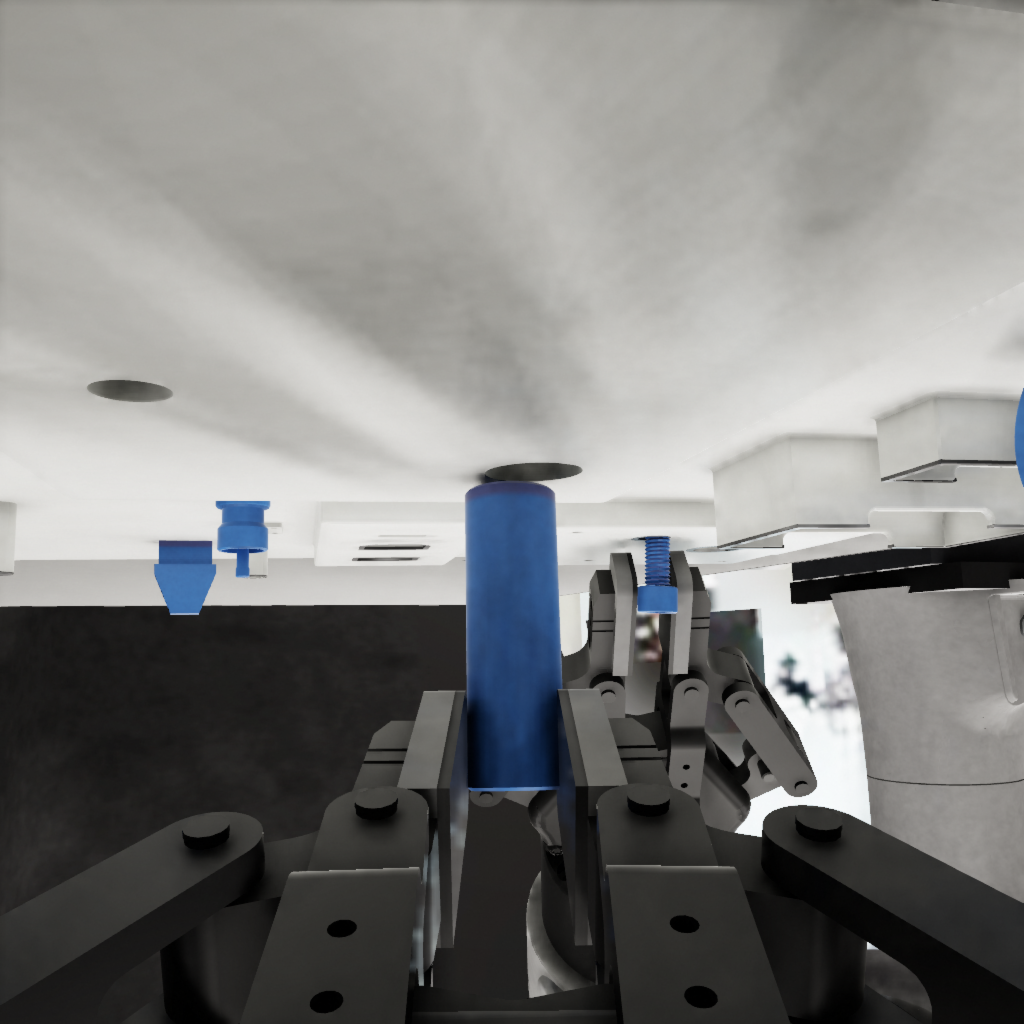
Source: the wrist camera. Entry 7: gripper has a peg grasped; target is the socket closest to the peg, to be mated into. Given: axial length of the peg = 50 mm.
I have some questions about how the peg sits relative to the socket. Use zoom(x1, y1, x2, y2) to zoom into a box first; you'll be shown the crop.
zoom(290, 310, 800, 820)
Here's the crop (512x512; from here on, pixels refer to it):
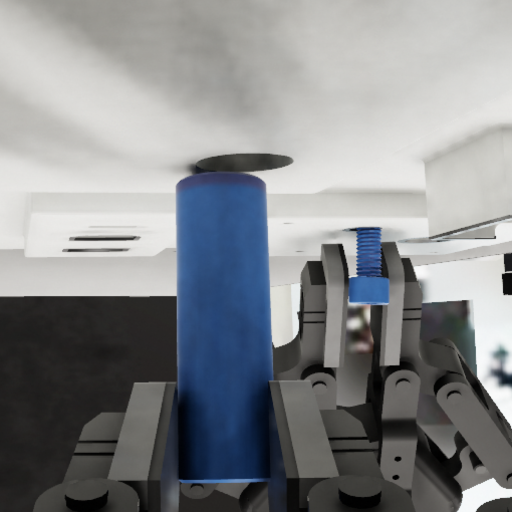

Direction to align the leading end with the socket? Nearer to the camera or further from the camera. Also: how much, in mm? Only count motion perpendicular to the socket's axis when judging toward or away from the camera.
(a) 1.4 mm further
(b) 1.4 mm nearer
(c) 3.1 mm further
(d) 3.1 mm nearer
d

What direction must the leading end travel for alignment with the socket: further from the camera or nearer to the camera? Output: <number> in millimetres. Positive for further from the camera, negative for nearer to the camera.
-3.1

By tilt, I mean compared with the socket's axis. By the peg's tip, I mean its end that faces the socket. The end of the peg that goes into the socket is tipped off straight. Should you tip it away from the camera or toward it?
toward

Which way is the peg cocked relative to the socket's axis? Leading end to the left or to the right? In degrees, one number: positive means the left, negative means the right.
-1

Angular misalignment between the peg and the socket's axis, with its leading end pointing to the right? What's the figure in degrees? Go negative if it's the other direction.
+1

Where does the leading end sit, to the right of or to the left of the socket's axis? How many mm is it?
left, 4.3 mm

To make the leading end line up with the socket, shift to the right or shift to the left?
right

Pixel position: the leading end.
(220, 183)

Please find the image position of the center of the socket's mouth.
(244, 163)

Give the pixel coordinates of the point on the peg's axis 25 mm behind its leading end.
(223, 325)

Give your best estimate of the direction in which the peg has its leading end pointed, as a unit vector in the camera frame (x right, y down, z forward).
[-0.02, -0.97, 0.26]

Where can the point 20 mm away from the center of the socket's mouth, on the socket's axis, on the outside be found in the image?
(249, 279)

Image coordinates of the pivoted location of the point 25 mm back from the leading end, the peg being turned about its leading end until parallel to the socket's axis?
(225, 327)

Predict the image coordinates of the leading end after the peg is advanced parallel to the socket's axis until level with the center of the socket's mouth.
(220, 167)
